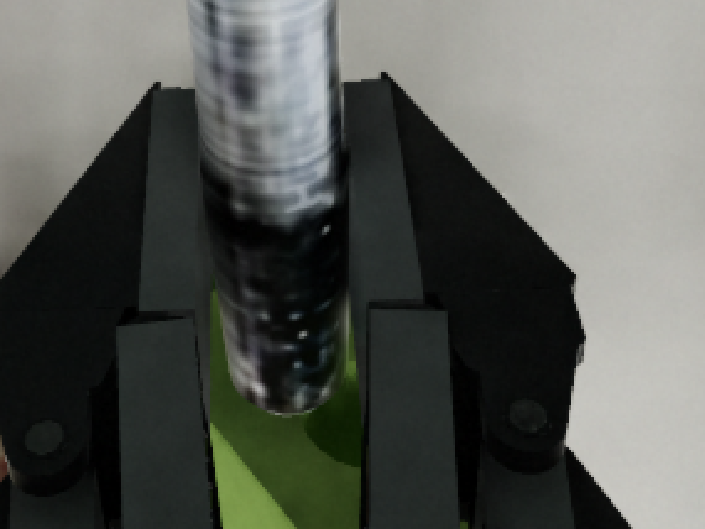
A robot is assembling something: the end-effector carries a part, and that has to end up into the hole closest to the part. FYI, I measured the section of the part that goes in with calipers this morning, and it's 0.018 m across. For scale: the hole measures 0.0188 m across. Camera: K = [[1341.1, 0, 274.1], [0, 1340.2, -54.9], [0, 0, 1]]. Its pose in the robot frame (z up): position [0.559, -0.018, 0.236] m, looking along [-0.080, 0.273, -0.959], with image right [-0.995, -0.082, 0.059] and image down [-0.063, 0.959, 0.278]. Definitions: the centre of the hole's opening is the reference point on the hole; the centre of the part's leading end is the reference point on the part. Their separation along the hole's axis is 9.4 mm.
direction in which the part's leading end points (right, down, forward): [0.05, 0.84, 0.55]

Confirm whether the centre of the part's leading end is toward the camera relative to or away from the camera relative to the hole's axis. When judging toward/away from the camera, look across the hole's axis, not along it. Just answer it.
toward

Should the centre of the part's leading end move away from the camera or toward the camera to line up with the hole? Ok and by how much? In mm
4 mm away
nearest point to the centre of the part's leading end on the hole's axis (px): x=371, y=370
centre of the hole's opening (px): x=363, y=413
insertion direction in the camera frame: [-0.10, 0.84, 0.53]
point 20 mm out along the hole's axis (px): x=382, y=318

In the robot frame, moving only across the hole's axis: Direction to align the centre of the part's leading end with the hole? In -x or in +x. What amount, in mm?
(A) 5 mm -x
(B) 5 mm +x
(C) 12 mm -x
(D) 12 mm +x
C
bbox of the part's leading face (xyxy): [236, 334, 342, 421]
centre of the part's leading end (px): x=289, y=376
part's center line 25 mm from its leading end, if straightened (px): x=309, y=249

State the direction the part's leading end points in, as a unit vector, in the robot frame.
[-0.15, 0.95, -0.29]
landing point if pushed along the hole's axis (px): x=282, y=419

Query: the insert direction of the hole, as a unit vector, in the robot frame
[0.00, 0.96, -0.28]
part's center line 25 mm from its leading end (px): x=280, y=250

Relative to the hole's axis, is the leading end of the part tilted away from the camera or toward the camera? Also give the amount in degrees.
2 degrees away

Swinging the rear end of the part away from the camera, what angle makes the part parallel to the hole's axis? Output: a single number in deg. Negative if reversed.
+2
